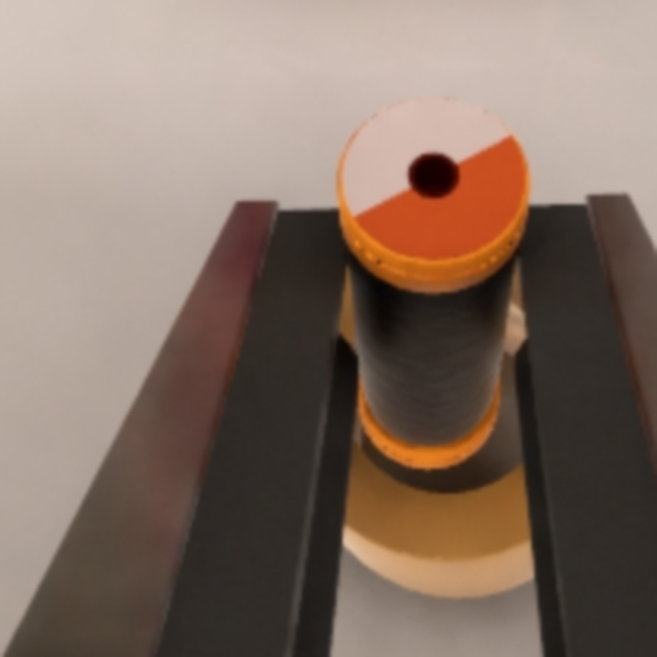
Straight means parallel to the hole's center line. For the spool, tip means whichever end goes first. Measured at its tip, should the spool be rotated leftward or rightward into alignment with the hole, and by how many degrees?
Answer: Rightward, 5°
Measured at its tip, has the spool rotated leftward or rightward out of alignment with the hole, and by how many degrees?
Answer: Leftward, 5°
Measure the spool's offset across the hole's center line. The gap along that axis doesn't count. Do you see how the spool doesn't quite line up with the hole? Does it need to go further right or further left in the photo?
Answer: It needs to go further right.
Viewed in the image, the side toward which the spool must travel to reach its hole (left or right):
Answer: Right
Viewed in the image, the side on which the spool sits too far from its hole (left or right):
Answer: Left
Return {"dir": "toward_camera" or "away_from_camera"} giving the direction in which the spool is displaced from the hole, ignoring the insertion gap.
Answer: {"dir": "toward_camera"}
